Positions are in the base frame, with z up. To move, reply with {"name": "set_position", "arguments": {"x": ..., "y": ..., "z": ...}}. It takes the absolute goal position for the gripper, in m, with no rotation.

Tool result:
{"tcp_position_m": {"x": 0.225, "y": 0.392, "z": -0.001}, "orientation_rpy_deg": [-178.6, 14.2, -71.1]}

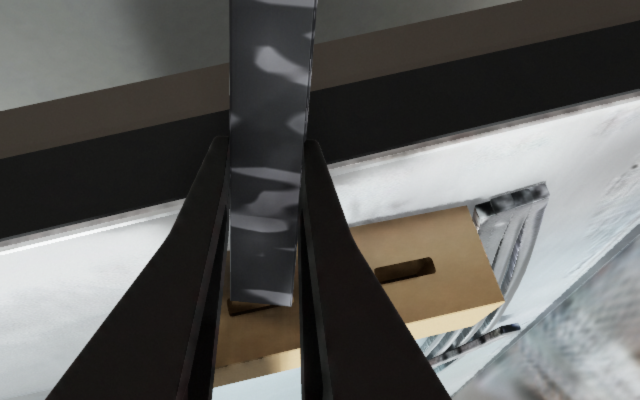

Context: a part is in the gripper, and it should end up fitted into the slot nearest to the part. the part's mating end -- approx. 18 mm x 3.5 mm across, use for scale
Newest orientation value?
[-178.6, 14.2, -71.1]
